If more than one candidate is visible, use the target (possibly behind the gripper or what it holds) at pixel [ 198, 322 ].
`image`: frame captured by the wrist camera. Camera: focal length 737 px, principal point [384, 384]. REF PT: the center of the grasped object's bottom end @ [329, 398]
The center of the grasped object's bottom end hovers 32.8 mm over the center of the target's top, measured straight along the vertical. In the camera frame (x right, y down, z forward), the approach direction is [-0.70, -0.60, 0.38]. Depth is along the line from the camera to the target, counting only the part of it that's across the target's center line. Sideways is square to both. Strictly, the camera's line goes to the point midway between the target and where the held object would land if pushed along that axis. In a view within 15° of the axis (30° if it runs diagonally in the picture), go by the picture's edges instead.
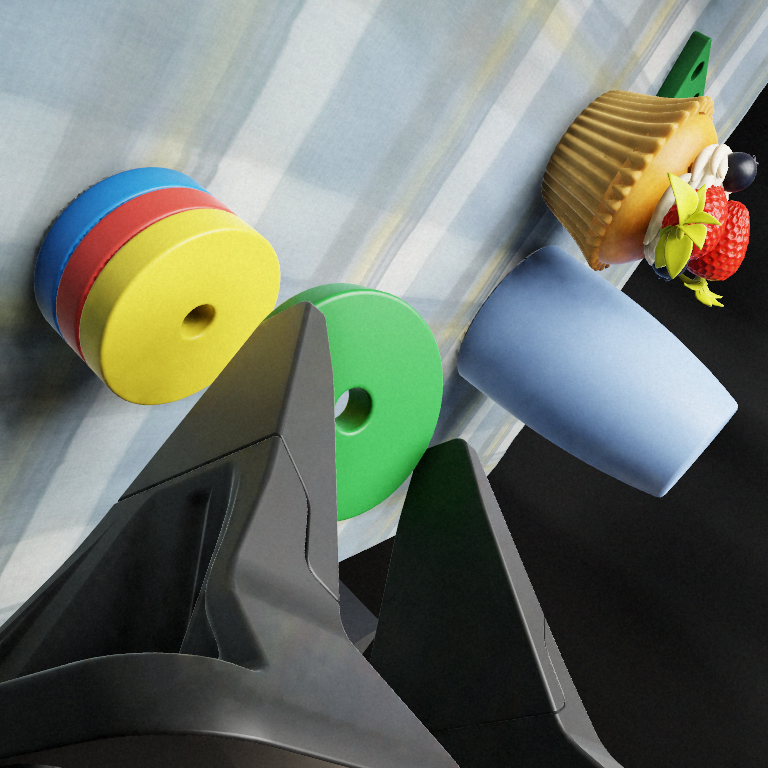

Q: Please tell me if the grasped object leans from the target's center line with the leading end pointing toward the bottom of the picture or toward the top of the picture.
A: Down

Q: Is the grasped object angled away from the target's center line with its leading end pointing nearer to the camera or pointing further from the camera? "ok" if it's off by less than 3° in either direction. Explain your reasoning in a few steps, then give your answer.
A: If it were straight, the grasped object would be seen about 65° from end-on
It's seen about 38° from end-on
Its tail end leans 65 - 38 = 27° nearer to the camera, so its leading end points further from the camera
So: Further

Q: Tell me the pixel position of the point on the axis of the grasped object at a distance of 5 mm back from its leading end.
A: [345, 405]

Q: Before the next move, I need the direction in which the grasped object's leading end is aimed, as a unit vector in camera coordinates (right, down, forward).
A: [-0.61, -0.26, 0.75]

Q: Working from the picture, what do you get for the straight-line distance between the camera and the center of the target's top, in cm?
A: 15.3 cm

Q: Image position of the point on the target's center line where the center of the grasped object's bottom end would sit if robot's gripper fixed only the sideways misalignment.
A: [306, 423]

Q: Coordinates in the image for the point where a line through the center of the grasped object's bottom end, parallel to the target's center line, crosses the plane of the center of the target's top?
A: [220, 299]
